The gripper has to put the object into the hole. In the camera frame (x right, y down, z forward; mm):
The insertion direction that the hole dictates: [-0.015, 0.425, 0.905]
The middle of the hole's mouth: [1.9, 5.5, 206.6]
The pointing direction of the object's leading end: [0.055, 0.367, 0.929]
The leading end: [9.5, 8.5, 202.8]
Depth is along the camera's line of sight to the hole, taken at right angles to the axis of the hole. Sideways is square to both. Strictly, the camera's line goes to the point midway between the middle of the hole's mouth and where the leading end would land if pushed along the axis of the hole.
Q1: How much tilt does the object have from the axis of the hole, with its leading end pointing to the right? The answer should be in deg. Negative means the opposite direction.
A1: 4
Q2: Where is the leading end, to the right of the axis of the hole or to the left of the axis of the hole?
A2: right
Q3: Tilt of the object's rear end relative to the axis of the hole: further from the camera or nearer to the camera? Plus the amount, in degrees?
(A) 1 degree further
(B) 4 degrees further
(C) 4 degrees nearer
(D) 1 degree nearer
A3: C
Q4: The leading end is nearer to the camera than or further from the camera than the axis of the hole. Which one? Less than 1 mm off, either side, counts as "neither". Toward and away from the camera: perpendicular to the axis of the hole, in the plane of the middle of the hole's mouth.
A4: nearer
